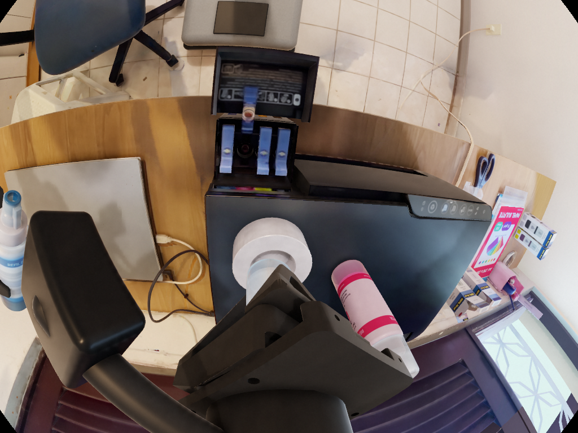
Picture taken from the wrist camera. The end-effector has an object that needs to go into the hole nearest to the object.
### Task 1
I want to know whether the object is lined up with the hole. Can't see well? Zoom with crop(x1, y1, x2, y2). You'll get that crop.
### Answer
crop(220, 230, 320, 330)
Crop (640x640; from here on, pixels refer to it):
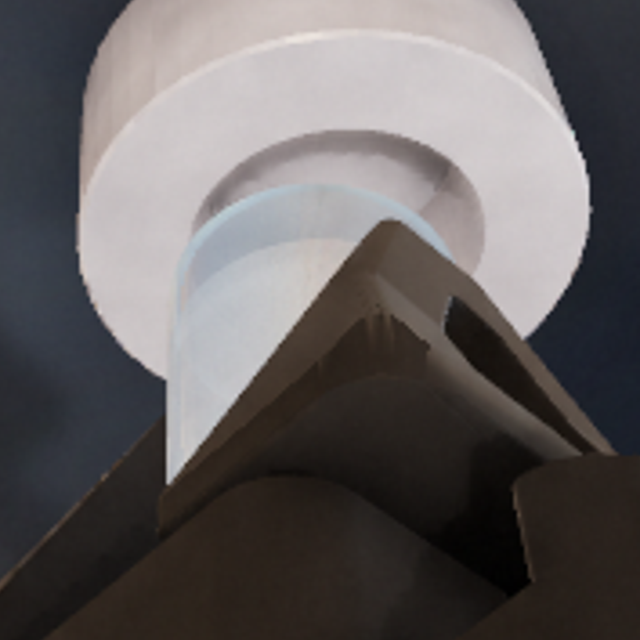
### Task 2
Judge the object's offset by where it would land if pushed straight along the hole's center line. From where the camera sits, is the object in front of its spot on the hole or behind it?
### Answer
in front
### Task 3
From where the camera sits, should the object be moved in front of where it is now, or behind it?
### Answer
behind
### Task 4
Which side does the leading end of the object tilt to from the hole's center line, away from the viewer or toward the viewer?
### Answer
Away
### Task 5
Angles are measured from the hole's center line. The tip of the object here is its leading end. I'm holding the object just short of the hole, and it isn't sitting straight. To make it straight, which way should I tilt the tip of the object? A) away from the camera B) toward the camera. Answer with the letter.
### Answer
B
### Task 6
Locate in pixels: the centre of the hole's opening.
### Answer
(338, 247)
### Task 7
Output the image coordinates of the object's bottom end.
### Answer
(316, 307)
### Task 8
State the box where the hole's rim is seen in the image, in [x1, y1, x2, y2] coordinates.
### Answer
[189, 129, 485, 351]
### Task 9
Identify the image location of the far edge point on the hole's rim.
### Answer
(354, 349)
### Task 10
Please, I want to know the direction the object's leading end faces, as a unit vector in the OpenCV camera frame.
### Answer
[-0.11, -0.34, 0.94]
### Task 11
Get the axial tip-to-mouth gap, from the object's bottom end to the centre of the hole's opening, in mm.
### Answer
14.6 mm
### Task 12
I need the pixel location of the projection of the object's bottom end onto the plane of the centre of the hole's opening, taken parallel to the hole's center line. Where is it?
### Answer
(304, 228)
